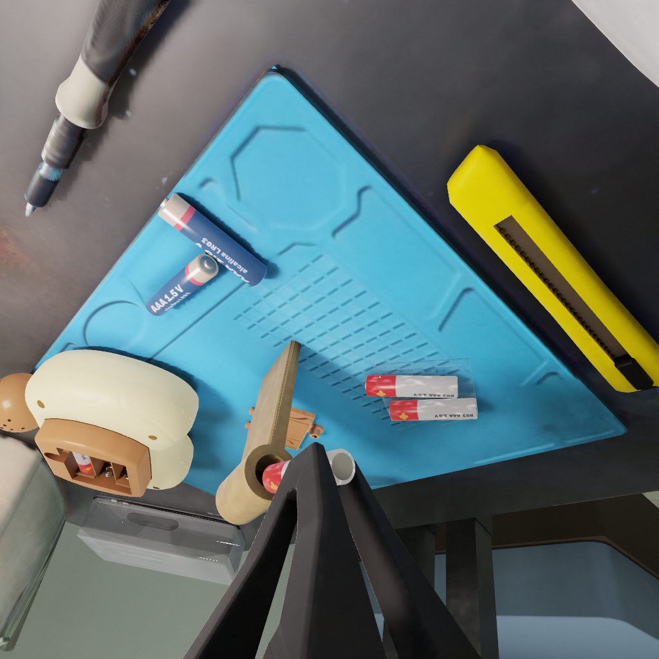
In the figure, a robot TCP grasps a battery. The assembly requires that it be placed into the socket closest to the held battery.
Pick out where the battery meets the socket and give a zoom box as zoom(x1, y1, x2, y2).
zoom(230, 420, 340, 530)
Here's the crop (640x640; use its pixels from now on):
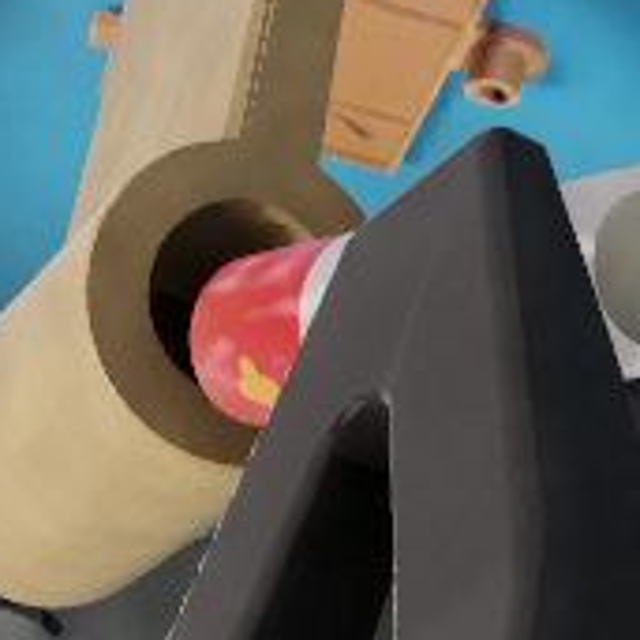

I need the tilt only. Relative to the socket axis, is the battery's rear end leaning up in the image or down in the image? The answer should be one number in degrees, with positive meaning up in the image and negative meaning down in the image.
-9

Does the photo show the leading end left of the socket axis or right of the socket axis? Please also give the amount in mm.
Left, 0.4 mm

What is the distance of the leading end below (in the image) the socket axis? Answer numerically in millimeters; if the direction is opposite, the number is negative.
+3.8

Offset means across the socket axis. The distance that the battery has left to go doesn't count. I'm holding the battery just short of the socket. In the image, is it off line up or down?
down

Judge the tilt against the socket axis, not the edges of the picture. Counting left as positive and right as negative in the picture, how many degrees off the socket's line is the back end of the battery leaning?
-9°

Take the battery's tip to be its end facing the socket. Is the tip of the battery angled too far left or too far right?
Too far left

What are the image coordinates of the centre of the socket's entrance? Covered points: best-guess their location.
(244, 297)

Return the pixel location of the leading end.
(251, 340)

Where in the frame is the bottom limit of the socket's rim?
(236, 399)

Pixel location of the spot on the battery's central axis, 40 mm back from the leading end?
(612, 275)

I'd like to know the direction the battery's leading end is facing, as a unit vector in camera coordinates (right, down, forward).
[-0.57, 0.34, 0.75]

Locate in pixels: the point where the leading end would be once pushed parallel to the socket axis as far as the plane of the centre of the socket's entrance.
(233, 354)
